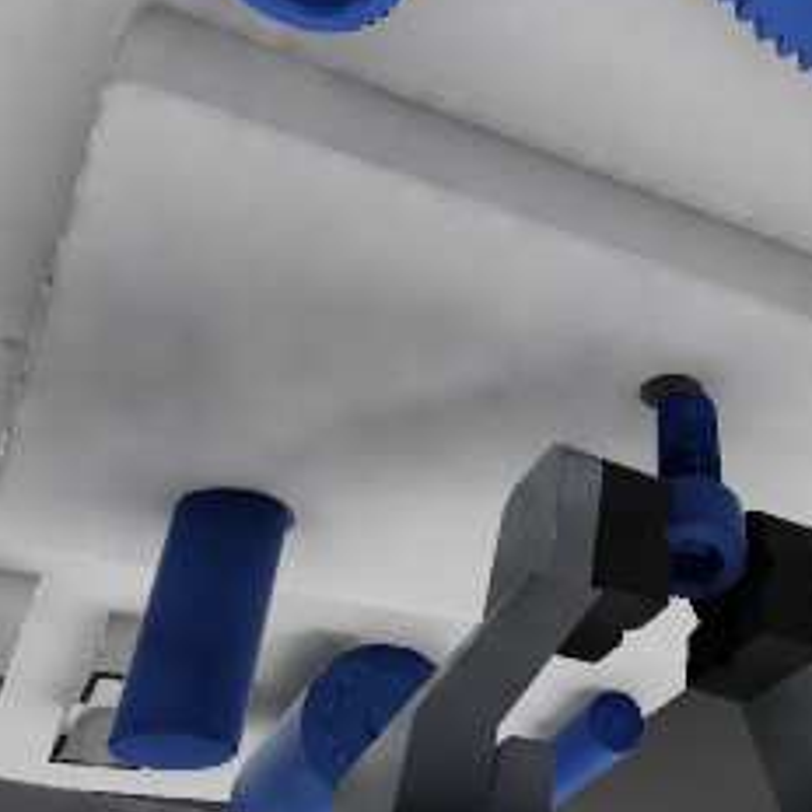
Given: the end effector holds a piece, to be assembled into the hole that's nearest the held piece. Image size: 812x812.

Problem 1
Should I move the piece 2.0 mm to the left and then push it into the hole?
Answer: No. Tilt the piece's rear end 18 degrees further from the camera, pivoting on its leading end. Then make that move, and guide it straight in.

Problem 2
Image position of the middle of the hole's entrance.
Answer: (671, 393)

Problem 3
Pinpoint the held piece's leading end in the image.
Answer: (686, 411)

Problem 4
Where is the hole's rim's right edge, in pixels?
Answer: (703, 391)

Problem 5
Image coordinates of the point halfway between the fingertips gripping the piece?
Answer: (685, 505)

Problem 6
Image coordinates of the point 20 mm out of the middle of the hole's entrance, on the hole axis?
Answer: (675, 520)

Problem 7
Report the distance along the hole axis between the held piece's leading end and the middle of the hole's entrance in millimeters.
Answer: 3.3 mm

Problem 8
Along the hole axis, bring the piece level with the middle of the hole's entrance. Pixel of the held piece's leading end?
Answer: (685, 391)
